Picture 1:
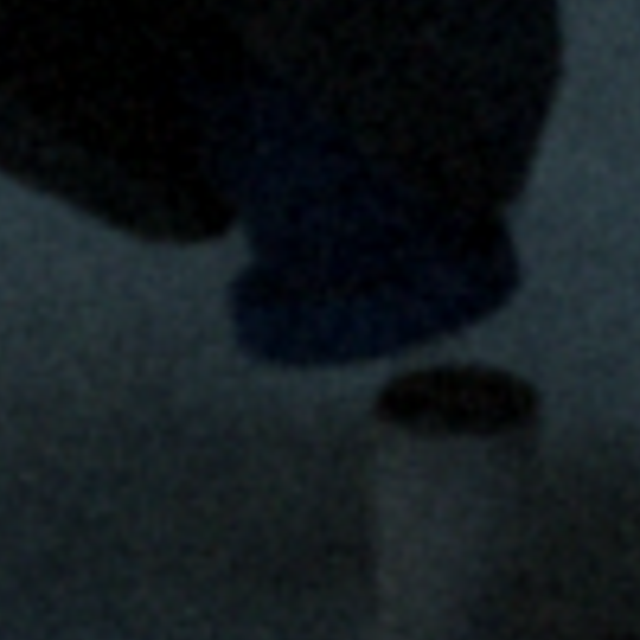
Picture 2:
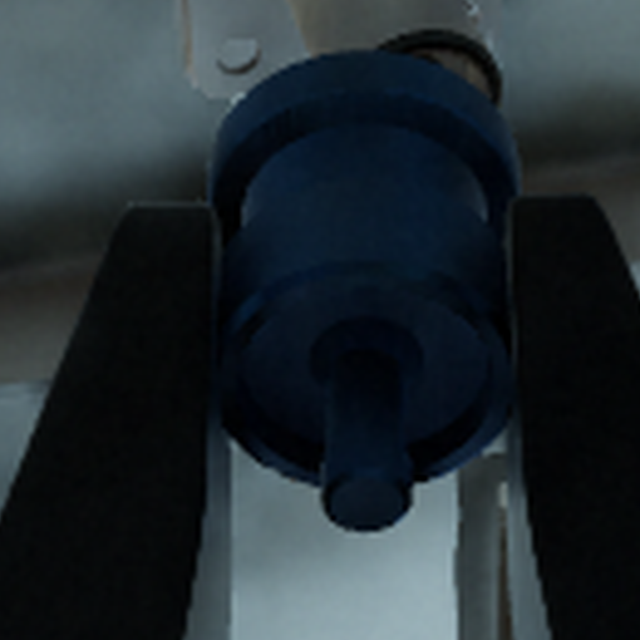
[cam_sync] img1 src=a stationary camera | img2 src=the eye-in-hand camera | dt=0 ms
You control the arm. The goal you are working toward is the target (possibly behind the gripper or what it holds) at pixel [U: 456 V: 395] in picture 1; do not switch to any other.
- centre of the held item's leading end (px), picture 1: [382, 318]
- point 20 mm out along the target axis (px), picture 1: [449, 25]
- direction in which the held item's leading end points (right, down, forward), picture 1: [0.24, 0.92, 0.32]
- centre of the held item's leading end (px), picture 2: [364, 169]
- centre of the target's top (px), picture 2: [423, 106]
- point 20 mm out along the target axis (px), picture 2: [545, 373]
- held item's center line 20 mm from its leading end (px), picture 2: [366, 465]
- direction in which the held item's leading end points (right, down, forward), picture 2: [-0.07, -0.58, 0.81]
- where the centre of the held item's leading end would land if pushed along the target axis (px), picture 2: [345, 124]
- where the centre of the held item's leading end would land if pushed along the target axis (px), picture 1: [384, 386]
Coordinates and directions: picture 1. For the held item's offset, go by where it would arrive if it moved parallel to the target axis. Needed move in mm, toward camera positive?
1 mm
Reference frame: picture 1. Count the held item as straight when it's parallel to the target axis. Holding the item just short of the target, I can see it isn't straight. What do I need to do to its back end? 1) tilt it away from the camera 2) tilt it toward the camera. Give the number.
2
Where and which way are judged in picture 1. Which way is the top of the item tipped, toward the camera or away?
away
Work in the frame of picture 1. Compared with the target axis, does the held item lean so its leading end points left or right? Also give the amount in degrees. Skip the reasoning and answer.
right, 13 deg
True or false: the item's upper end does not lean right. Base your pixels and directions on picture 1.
true
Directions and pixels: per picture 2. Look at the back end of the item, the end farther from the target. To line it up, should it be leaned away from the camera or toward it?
Away
